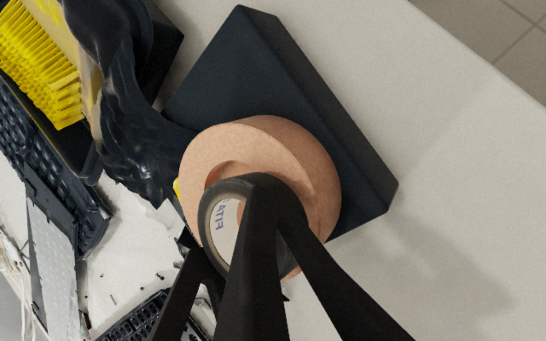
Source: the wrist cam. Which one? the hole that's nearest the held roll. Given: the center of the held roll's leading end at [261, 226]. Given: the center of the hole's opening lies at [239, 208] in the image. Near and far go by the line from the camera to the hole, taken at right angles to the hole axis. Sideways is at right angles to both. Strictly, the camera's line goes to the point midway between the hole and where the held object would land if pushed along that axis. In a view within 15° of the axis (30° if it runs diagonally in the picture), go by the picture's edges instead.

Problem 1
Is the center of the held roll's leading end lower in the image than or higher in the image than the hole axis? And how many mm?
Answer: lower, 13.6 mm
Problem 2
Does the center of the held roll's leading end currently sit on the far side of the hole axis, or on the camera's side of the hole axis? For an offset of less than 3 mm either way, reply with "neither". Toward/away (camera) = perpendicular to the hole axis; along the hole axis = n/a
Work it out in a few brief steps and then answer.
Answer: Leading end at [261, 226], hole at [239, 208]
Gap along the axis ≈ 10.6 mm
Pushed straight in, it lands at [272, 217]
Its miss has a component of 21.8 px towards the camera
Scale that way ≈ 1.47 px/mm
Offset = 21.8 / 1.47 = 14.8 mm
=> camera's side
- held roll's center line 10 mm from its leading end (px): [248, 233]
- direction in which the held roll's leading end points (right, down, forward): [0.57, -0.17, 0.81]
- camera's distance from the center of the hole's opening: 15.9 cm
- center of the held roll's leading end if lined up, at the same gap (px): [227, 216]
